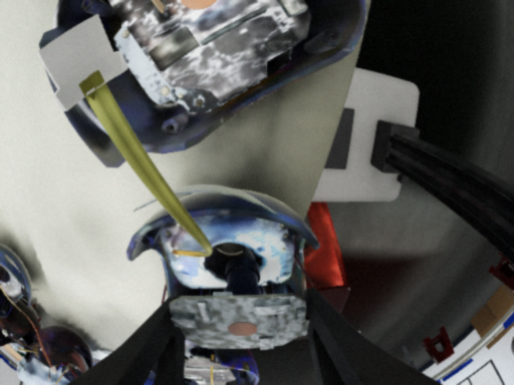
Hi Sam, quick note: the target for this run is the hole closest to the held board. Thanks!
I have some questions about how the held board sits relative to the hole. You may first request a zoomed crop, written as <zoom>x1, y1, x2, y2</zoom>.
<zoom>160, 190, 330, 360</zoom>
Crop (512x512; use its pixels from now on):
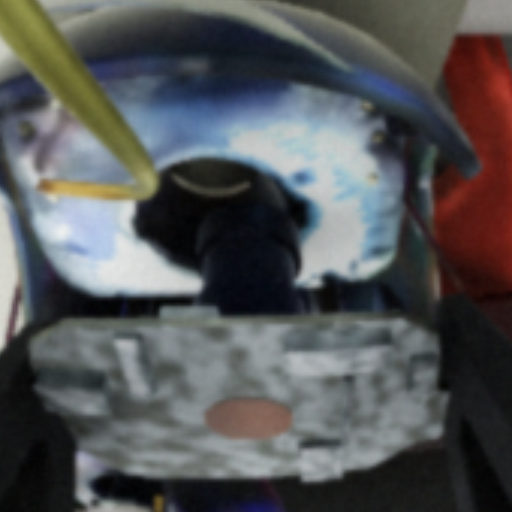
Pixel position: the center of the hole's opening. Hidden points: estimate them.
(211, 217)
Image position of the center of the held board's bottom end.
(249, 236)
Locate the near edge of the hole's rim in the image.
(211, 157)
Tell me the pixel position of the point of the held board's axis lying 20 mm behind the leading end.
(248, 337)
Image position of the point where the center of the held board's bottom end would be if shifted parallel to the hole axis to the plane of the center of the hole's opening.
(249, 235)
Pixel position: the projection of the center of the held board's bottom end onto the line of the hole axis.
(211, 218)
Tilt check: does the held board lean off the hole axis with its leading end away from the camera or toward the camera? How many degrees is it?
0°
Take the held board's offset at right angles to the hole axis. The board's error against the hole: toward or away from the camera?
Away
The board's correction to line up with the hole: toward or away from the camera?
Toward
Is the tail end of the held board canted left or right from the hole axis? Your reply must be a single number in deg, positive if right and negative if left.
-1
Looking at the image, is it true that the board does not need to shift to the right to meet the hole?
Yes
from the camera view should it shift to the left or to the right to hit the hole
to the left
